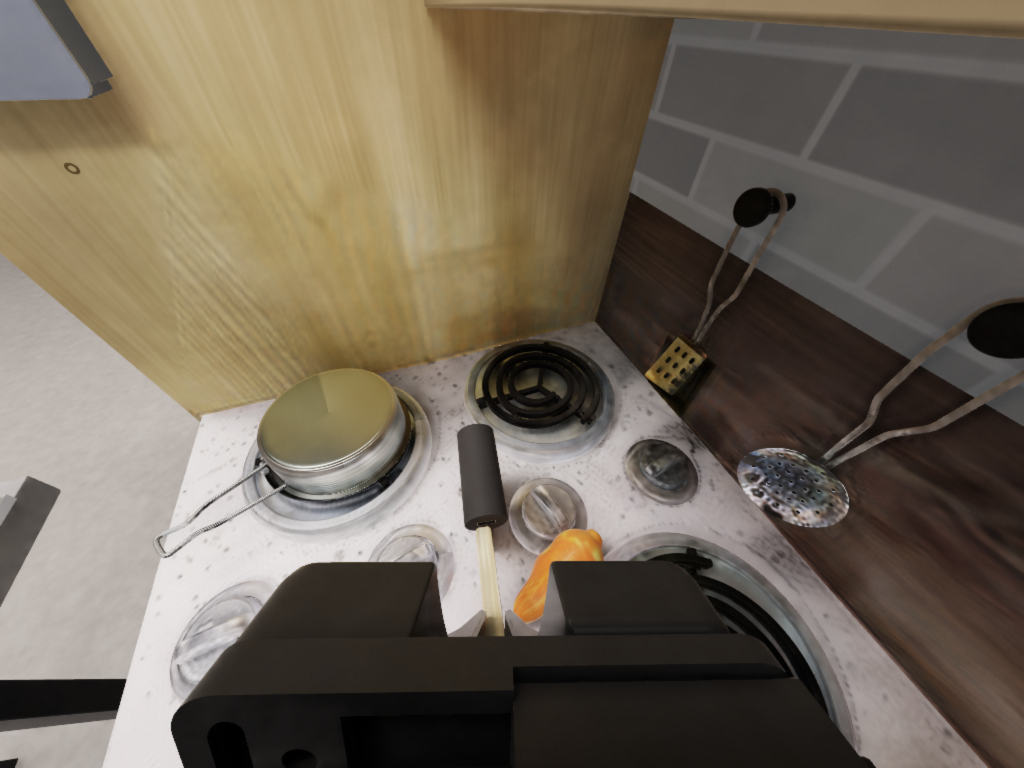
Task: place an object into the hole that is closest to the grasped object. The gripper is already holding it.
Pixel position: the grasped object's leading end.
[482, 528]

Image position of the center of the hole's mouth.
[486, 522]

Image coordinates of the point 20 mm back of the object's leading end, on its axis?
[487, 568]

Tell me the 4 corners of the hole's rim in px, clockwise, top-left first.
[477, 523], [495, 520], [495, 522], [477, 525]

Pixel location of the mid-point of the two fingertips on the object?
[494, 619]

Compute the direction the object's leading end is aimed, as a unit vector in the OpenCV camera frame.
[-0.18, -0.61, 0.77]

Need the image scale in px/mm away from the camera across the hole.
0.7

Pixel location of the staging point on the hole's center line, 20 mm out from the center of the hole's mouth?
[491, 564]

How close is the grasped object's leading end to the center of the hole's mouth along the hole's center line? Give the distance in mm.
2.5 mm

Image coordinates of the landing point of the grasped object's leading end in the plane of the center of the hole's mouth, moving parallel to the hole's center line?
[482, 523]

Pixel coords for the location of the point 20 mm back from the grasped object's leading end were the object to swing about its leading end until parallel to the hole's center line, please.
[487, 571]

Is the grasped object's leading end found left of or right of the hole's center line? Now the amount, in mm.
2.2 mm left

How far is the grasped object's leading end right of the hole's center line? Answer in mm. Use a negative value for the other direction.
-2.2

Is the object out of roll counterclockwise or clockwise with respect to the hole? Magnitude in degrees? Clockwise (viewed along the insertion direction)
Unclear from this view: probably between 12 degrees clockwise and 18 degrees counterclockwise. I'd look again from closer, or from another side.

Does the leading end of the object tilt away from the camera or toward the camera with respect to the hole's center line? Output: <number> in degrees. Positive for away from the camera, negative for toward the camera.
10

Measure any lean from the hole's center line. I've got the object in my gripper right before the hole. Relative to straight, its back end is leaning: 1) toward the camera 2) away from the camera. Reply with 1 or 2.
1

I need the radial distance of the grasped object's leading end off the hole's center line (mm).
2.2
